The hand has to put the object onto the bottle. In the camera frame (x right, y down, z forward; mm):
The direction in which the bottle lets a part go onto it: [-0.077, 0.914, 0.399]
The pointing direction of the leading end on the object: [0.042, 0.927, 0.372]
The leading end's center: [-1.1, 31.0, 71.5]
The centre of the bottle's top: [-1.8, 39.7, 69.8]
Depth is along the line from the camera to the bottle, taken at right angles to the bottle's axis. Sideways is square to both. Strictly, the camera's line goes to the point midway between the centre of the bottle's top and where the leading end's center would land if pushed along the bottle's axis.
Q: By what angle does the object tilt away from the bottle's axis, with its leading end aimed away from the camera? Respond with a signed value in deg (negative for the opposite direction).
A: -1.3
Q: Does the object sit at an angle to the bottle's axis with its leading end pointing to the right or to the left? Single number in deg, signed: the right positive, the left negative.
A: 6.9
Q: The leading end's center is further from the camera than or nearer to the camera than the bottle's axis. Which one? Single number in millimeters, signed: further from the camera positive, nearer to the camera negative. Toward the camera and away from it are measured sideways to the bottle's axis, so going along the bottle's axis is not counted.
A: 5.0
